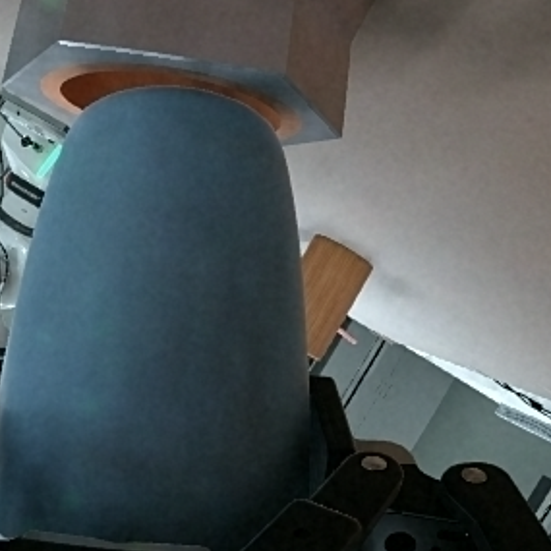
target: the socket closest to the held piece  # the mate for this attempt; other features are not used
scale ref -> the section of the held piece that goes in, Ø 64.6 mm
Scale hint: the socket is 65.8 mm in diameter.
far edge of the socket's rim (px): [166, 134]
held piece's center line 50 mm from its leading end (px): [161, 307]
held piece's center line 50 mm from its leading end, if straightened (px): [147, 307]
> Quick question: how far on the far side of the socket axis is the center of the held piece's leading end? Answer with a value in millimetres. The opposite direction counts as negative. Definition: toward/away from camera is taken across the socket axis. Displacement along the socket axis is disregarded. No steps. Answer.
-12.3
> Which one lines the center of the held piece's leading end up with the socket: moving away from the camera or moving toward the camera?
away
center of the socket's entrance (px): [170, 109]
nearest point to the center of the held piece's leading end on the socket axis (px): [166, 133]
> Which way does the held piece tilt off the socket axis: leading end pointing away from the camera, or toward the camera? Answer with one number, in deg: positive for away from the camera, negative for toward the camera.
13
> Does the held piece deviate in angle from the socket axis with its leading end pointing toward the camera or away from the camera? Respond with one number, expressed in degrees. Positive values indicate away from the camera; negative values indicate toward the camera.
13
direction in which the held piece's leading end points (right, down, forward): [0.08, -0.96, 0.27]
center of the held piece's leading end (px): [176, 125]
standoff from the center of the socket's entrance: 7.4 mm
